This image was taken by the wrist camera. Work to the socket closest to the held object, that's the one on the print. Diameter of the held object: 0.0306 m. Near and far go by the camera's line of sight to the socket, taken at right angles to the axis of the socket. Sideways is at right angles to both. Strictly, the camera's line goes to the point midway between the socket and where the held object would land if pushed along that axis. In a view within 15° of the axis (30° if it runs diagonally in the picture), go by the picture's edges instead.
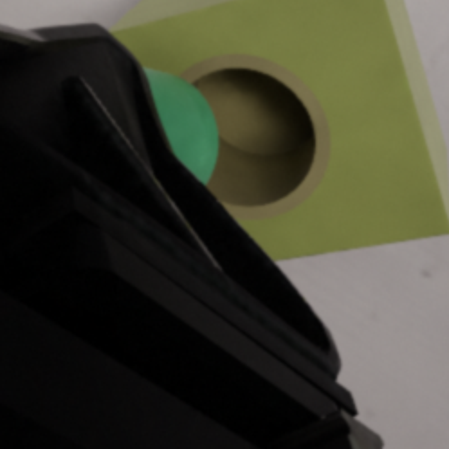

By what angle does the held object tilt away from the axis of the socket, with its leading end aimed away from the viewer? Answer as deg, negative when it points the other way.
13

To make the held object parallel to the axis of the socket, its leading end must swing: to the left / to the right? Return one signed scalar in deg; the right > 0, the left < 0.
-22

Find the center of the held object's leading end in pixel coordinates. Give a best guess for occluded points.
x=157, y=142

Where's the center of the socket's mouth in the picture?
x=240, y=138

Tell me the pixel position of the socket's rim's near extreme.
x=276, y=78

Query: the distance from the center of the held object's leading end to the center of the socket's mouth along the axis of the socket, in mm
13.9 mm

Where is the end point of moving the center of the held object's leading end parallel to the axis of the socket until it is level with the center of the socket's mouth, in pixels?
x=171, y=121
